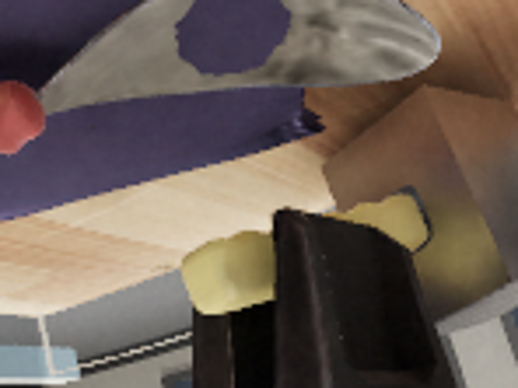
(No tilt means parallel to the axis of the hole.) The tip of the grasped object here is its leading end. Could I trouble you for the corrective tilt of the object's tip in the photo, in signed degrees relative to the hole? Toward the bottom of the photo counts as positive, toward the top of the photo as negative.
+8°
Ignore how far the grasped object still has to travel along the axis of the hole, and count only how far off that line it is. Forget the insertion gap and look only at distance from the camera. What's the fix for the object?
Move it away from the camera.
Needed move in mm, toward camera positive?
-2.4 mm
